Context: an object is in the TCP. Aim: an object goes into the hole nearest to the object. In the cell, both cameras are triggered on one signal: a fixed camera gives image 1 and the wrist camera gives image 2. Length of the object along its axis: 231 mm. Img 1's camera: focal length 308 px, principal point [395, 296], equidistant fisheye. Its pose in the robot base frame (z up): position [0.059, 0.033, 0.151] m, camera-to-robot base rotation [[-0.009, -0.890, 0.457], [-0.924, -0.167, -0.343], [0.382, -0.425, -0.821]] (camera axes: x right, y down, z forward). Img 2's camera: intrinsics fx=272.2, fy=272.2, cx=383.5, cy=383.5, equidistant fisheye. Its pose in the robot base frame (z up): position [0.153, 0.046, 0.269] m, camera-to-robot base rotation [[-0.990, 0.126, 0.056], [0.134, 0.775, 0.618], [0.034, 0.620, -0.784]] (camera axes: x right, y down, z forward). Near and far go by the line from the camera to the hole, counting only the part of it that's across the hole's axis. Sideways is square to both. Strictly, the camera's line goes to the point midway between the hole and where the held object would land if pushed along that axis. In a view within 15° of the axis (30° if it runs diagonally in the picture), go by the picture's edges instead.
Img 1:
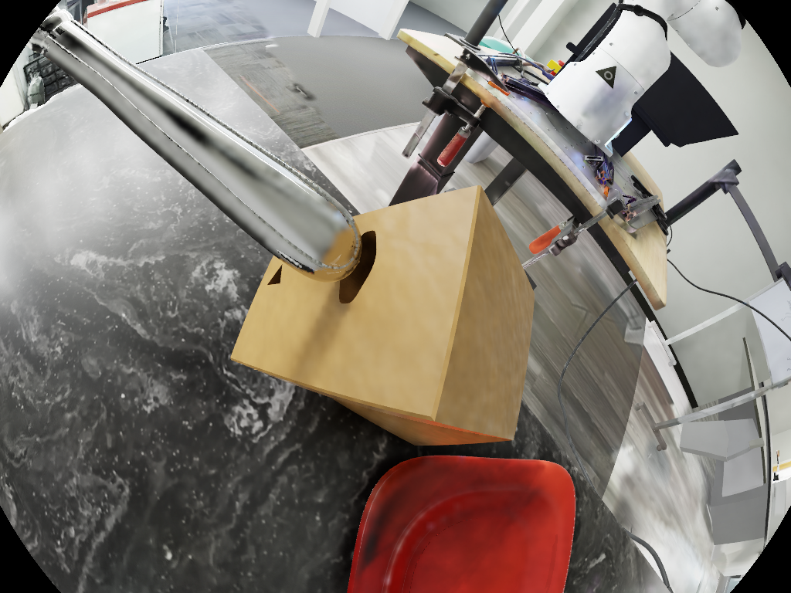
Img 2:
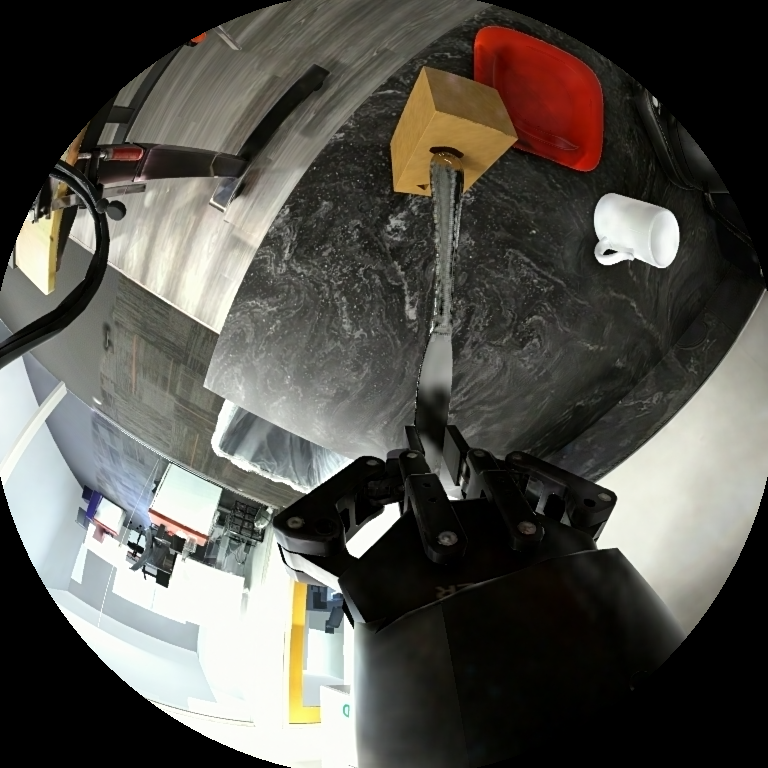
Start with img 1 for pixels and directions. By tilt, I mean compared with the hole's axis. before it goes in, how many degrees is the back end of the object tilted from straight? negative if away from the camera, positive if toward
-9.3°

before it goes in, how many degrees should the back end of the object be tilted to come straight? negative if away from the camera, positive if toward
+9.3°
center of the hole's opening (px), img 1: [357, 265]
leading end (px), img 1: [355, 263]
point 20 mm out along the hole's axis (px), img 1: [302, 220]
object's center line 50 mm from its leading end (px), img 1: [197, 142]
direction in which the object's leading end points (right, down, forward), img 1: [0.66, 0.50, 0.57]
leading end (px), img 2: [446, 153]
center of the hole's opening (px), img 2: [446, 152]
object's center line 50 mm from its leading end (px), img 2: [446, 220]
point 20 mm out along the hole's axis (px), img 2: [451, 174]
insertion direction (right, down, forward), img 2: [-0.04, -1.00, -0.09]
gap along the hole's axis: 0.8 mm
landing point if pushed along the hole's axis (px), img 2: [446, 152]
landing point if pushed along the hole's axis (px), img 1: [357, 264]
